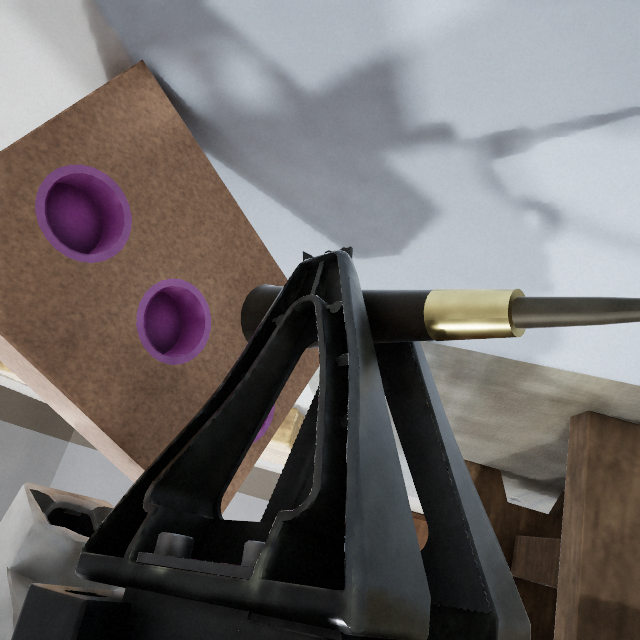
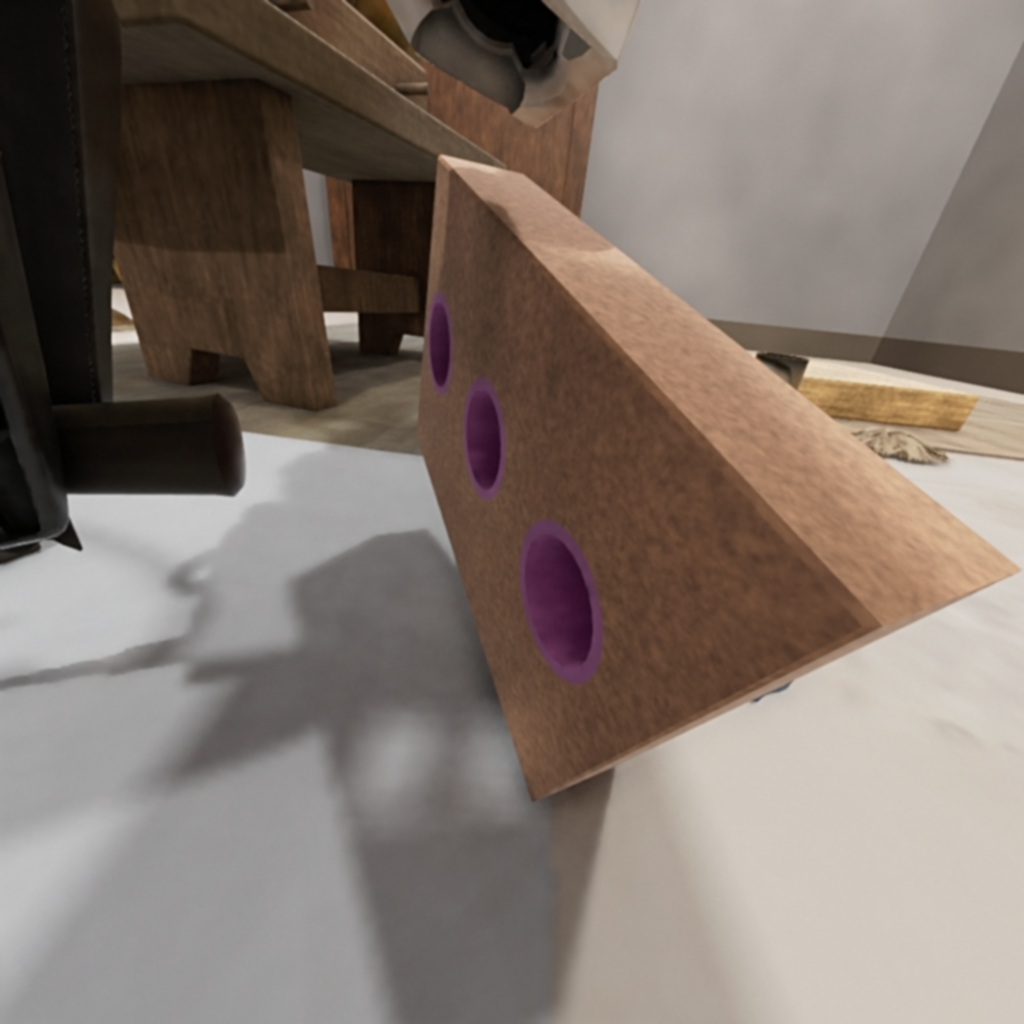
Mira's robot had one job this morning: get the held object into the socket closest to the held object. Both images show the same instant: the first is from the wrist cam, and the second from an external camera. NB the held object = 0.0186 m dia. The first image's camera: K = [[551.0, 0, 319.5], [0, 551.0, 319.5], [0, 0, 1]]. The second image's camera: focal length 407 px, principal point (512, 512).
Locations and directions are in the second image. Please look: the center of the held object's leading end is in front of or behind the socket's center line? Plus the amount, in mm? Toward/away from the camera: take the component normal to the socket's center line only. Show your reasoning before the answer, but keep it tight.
The second image: leading end at (240, 445), socket at (481, 440)
The first image: leading end at (262, 319), socket at (175, 321)
Let g be the gap along the axis, d the offset away from the second image's camera, and s the offset downward in the second image
s ≈ -1.0 mm
In the second image it looks 44.3 mm out along the axis: 0.94 g + 0.34 d = 44.3
In the first image it looks 22.8 mm out along the axis: 0.55 g + 0.83 d + 0.12 s = 22.8
Solving: g = 48.8 mm, d = -4.8 mm
Final answer: 4.8 mm in front
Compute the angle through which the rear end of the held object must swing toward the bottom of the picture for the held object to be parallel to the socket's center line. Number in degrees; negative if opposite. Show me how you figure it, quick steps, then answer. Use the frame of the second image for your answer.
Leading end at (240, 445)
20 mm back along its center line: (97, 450)
If it were straight, that would be at (98, 451)
The difference has a component of 1.6 px toward the top of the picture
At about 6.29 px/mm, that's 1.6 / 6.29 = 0.3 mm
Its rear end leans asin(0.3 / 20) = 1° that way, so its leading end points toward the bottom of the picture
Final answer: +1
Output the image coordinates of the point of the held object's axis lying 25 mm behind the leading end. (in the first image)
(331, 317)
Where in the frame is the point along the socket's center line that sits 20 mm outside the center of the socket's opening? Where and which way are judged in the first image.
(211, 319)
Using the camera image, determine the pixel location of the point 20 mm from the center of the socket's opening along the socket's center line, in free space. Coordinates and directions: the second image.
(396, 444)
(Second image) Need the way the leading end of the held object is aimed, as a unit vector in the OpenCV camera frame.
[0.91, -0.10, 0.40]
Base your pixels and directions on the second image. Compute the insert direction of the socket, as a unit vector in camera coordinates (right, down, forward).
[0.91, -0.11, 0.39]
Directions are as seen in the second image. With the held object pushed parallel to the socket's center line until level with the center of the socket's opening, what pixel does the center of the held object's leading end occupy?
(487, 435)
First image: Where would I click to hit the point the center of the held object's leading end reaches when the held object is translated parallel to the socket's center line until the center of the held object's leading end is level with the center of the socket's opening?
(164, 323)
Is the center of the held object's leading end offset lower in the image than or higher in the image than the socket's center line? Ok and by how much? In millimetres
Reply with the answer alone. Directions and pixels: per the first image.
0.4 mm lower
